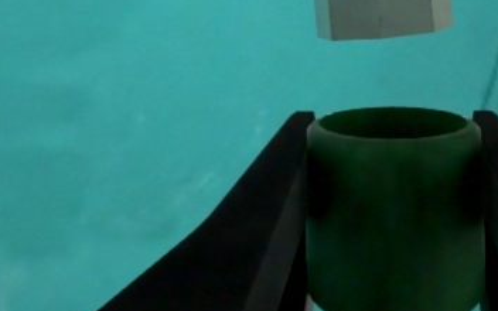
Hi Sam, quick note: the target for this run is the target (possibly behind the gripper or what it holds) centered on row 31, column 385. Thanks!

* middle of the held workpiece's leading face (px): (392, 121)
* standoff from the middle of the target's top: 12 mm
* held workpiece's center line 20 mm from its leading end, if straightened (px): (407, 278)
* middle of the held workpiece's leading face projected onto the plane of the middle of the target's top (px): (384, 32)
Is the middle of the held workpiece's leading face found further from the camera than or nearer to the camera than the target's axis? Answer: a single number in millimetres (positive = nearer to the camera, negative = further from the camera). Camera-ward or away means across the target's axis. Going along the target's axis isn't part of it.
1
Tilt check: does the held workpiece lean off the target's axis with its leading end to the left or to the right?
right
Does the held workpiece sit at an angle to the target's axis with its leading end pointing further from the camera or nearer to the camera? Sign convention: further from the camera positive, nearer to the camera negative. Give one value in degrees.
-0.5
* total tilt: 4.6 degrees
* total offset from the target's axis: 1 mm
